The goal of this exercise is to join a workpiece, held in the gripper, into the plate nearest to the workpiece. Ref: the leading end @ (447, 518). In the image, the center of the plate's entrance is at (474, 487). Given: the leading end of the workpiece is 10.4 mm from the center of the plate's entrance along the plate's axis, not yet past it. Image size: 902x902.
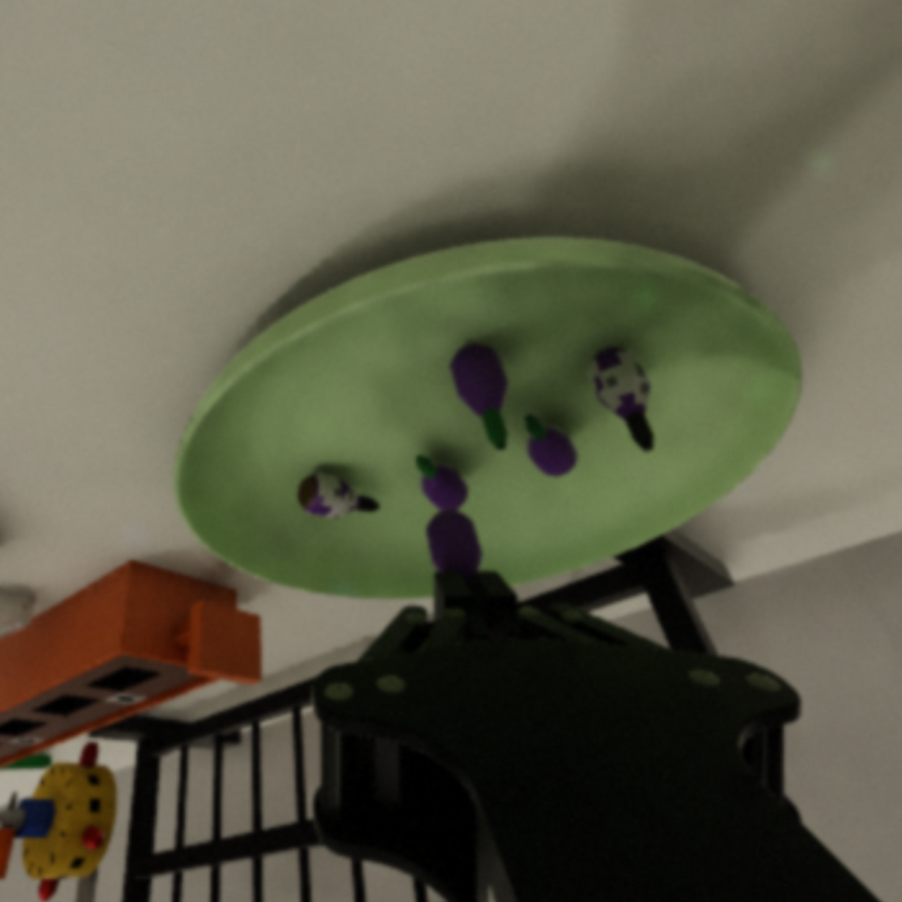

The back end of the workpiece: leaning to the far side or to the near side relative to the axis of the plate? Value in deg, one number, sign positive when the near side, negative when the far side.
7
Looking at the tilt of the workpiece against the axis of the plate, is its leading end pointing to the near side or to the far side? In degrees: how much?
7° to the far side
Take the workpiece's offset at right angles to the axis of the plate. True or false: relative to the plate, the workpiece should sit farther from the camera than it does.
True
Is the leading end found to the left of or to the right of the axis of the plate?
left
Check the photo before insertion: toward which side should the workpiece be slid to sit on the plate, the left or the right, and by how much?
The right, 11.0 mm
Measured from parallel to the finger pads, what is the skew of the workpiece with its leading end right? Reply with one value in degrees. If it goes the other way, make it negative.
-2
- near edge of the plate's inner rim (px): (432, 287)
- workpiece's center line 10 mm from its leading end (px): (454, 547)
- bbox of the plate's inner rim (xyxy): [182, 268, 794, 597]
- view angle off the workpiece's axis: 58°
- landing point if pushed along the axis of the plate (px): (440, 489)
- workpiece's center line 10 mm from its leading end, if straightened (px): (454, 548)
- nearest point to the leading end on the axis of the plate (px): (482, 516)
